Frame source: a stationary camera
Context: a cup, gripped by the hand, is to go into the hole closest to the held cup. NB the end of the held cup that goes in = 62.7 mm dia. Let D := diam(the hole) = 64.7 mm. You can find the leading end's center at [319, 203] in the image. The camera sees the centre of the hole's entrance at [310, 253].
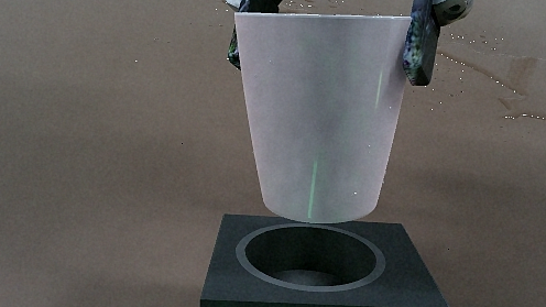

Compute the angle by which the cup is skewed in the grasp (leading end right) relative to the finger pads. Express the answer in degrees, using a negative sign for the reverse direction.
-2
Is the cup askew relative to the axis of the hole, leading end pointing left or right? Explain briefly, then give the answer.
Leading end at [319, 203]
50 mm back along its center line: [323, 98]
If it were straight, that would be at [330, 98]
The difference has a component of 6.9 px left
At about 2.25 px/mm, that's 6.9 / 2.25 = 3.1 mm
Its tail end leans asin(3.1 / 50) = 4° that way, so its leading end points right
So: Right
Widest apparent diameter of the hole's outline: 132 px
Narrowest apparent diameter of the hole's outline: 59 px
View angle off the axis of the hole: 64°
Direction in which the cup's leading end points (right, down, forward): [-0.02, 0.93, 0.37]
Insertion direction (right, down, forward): [-0.08, 0.93, 0.36]
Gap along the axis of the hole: 24.9 mm
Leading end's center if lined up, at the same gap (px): [315, 205]
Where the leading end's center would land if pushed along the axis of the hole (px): [315, 250]
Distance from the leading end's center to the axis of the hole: 4.4 mm
